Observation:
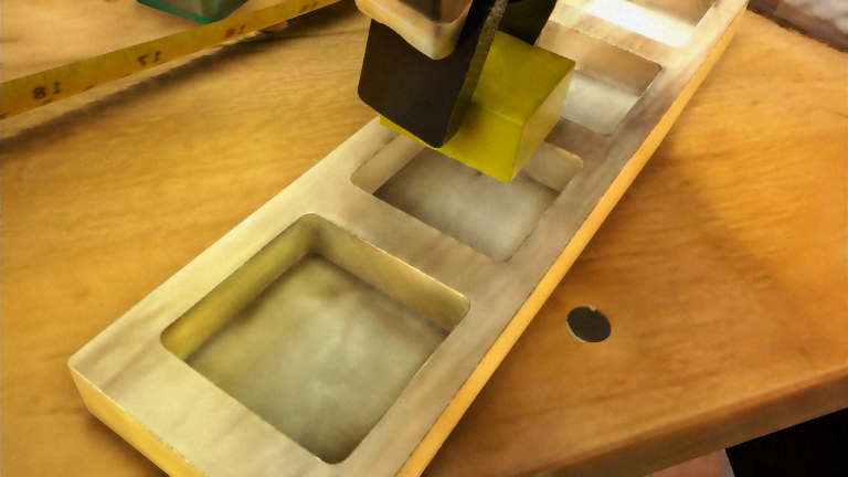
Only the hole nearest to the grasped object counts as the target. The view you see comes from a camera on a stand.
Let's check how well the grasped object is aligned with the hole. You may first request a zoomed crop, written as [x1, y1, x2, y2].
[290, 0, 690, 400]
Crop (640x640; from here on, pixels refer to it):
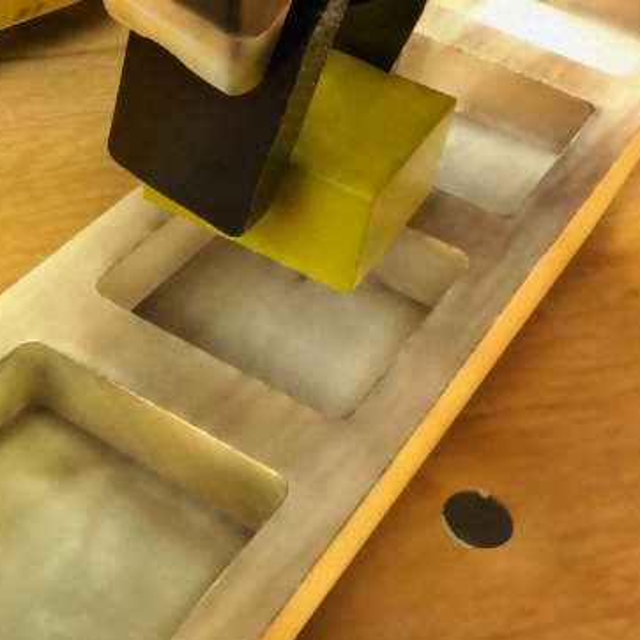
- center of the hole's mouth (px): (288,272)
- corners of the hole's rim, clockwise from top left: (85,288), (246,151), (476,258), (342,426)
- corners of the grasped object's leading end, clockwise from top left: (139,199), (238,108), (431,191), (350,298)
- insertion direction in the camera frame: [-0.09, 0.68, 0.72]
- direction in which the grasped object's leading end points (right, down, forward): [-0.12, 0.67, 0.73]
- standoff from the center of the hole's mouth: 2.8 mm
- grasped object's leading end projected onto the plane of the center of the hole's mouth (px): (287,211)
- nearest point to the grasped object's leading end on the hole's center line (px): (291,256)

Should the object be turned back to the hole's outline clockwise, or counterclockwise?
clockwise

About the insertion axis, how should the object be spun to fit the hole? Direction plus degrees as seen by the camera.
CW 3°

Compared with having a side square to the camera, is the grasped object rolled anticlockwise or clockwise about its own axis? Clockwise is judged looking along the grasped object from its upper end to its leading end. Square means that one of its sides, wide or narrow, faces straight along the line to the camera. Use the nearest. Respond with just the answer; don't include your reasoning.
clockwise

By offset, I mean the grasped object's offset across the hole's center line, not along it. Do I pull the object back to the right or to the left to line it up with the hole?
right

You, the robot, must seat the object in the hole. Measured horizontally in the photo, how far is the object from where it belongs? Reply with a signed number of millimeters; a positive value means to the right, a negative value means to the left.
-1.7 mm

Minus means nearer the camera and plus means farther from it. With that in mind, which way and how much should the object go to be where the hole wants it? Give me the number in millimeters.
-13.1 mm

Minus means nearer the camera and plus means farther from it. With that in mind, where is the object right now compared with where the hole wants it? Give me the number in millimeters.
+13.1 mm

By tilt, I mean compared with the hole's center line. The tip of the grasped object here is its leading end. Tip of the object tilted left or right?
Left

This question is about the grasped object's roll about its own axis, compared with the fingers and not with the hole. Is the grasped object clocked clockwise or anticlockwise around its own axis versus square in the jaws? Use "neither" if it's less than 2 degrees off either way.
anticlockwise
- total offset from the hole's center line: 13.3 mm
